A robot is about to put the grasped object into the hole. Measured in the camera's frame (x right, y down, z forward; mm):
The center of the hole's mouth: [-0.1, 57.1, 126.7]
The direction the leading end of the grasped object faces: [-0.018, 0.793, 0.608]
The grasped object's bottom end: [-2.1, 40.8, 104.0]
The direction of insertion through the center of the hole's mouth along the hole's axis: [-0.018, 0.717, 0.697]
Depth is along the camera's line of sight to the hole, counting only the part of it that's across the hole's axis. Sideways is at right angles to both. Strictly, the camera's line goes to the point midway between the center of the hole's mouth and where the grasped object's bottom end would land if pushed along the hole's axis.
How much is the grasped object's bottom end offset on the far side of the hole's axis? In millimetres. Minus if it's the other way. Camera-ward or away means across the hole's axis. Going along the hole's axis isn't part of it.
-5.0
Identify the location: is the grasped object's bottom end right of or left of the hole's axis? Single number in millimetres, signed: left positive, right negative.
2.3
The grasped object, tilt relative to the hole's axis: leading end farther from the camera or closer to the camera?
Closer
